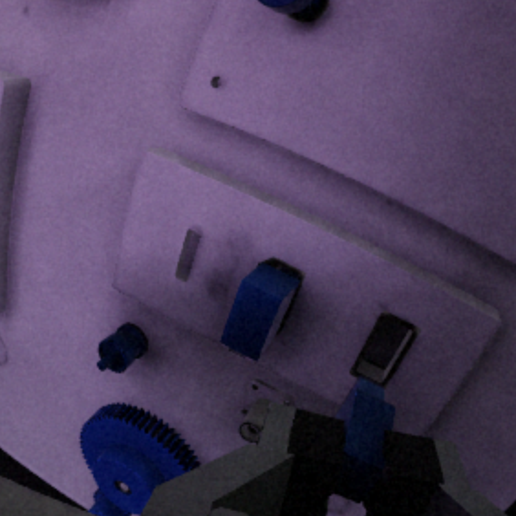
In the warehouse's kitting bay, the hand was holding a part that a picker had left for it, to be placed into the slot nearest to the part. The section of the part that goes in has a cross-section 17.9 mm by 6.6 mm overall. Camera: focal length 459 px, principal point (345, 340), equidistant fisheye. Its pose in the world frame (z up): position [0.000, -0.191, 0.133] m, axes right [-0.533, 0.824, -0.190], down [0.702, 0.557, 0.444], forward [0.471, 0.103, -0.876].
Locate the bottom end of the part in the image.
(353, 409)

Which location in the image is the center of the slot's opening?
(383, 352)

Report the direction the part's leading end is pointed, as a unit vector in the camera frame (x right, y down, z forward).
[0.02, -0.38, 0.92]

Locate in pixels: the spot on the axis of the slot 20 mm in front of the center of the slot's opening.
(374, 389)

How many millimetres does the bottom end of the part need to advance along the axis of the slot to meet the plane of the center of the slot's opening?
30.2 mm

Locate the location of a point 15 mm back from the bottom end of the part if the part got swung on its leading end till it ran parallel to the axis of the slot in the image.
(340, 449)

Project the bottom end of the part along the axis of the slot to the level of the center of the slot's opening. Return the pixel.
(371, 350)

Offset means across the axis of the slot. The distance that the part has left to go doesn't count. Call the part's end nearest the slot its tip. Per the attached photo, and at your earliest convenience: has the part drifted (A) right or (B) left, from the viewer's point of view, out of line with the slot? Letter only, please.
B

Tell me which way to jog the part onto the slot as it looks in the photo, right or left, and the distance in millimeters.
Right, 3.5 millimeters

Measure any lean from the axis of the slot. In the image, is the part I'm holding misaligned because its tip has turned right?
No

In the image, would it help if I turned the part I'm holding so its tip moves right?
Yes

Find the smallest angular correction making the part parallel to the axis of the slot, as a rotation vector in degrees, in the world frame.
[6, 9, 0]

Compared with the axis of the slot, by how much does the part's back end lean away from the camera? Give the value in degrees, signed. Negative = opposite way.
-6

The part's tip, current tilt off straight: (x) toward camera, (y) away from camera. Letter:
y

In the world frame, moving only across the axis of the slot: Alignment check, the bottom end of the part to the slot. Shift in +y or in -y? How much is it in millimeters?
3.2 mm +y

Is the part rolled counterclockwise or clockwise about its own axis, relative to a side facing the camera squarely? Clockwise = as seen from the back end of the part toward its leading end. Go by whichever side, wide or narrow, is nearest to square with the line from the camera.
clockwise

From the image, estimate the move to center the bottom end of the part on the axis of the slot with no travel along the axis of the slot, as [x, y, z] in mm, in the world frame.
[-1.5, 3.2, 0.0]

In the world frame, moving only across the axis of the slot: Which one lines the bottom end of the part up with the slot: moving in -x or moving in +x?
-x
